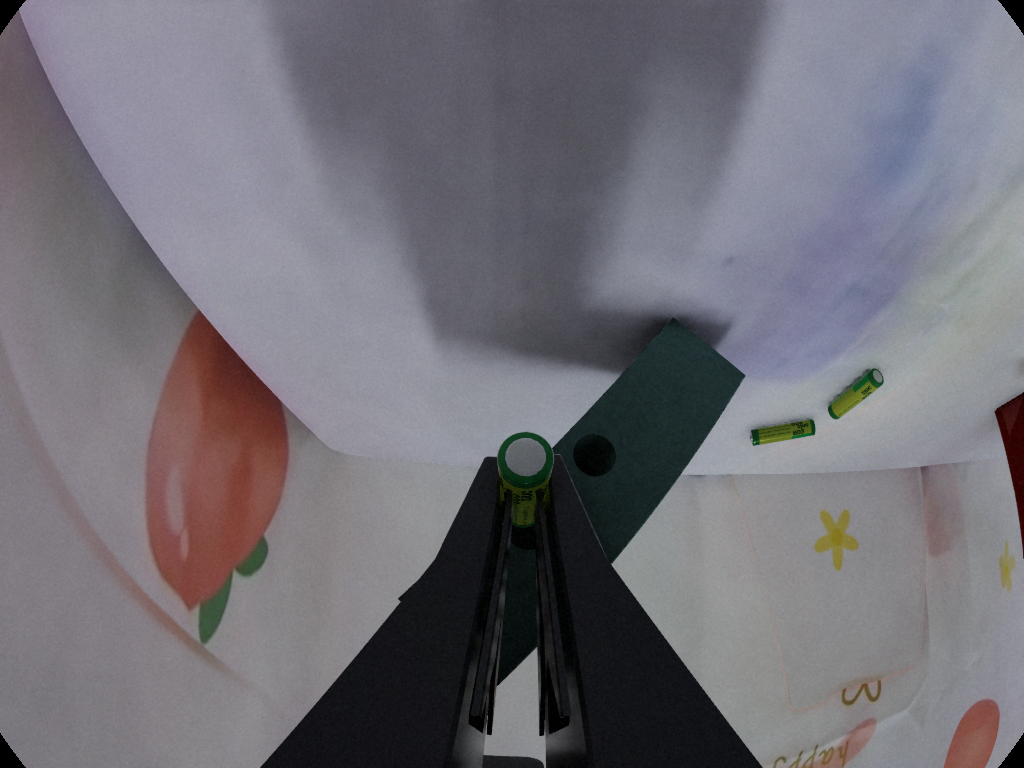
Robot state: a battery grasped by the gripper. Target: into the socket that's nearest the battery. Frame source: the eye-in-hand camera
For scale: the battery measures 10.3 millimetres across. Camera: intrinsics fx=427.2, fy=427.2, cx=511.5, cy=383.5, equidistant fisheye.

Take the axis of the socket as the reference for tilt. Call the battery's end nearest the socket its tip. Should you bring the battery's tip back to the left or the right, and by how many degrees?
The left, 4°
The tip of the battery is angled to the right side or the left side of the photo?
It is angled to the right side.
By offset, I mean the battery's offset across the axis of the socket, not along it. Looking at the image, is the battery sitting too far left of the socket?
Yes
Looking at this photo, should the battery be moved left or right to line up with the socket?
It should be moved right.
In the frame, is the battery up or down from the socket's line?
It's up from the line in the frame.
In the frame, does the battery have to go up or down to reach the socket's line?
It has to go down in the frame.
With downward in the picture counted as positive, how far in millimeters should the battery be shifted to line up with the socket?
+4.4 mm
